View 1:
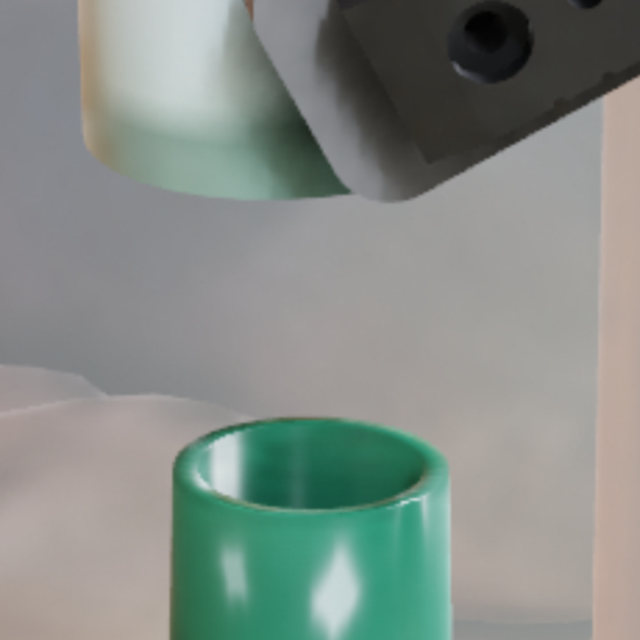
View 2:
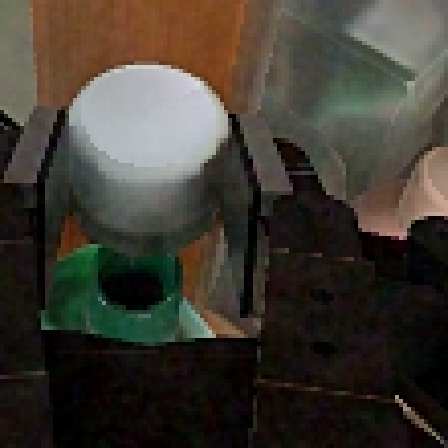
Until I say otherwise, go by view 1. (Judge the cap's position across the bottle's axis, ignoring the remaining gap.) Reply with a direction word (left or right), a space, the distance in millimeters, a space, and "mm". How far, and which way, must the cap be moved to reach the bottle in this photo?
right 2.4 mm
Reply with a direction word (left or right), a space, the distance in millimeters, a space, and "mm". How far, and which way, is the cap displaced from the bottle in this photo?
left 2.4 mm
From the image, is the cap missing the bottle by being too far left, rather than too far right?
Yes
